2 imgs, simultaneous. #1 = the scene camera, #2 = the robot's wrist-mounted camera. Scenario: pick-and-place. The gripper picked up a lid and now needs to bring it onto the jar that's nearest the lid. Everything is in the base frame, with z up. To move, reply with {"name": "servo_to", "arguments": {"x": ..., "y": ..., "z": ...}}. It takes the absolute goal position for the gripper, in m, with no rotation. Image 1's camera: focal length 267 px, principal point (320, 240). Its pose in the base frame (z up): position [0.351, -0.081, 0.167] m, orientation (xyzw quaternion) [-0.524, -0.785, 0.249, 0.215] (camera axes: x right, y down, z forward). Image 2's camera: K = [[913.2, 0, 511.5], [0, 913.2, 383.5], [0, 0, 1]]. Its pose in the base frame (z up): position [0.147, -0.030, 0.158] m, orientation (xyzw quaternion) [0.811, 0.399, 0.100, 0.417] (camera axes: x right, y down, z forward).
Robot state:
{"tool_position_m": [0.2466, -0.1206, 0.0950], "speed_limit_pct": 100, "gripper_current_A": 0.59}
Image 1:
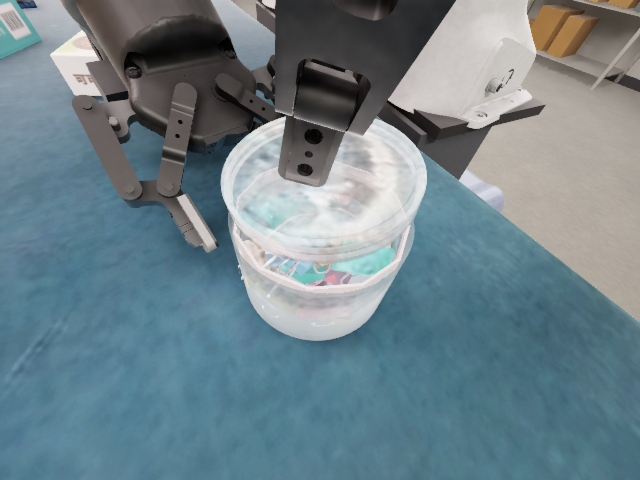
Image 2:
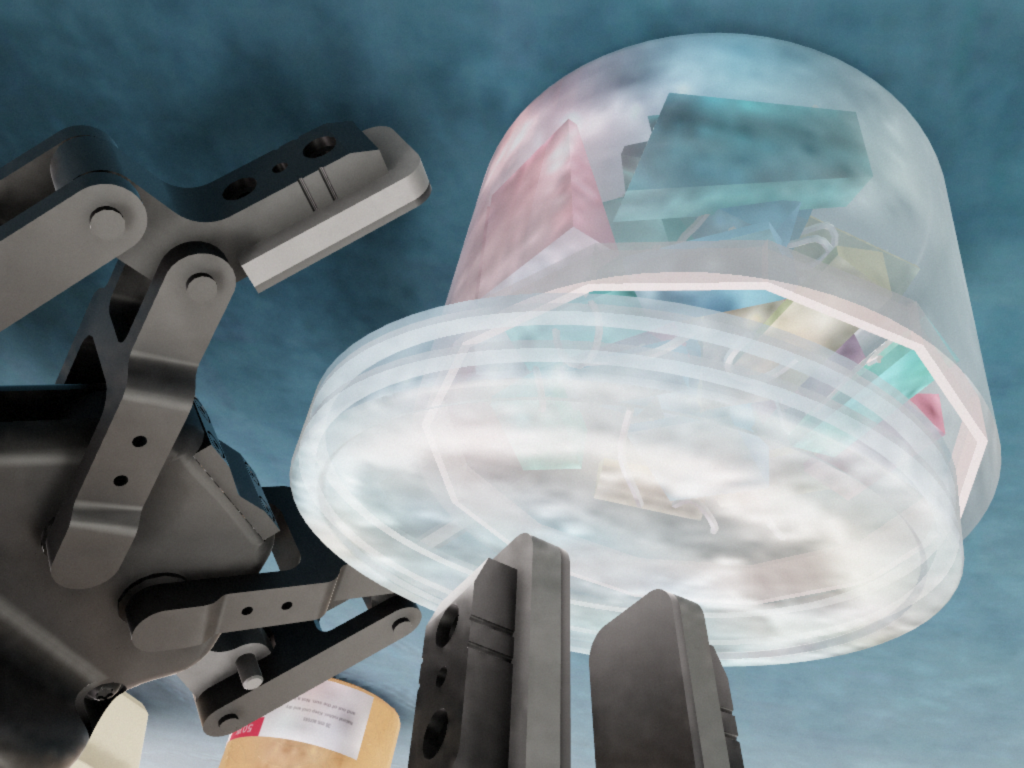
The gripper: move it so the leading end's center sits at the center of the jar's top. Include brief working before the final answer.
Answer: Now at [0.2466, -0.1206, 0.0950]
Move by [0.0123, 0.0053, -0.0089]
x: 0.2466 + 0.0123 = 0.2589
y: -0.1206 + 0.0053 = -0.1153
z: 0.0950 - 0.0089 = 0.0861
=> {"name": "servo_to", "arguments": {"x": 0.2589, "y": -0.1153, "z": 0.0861}}
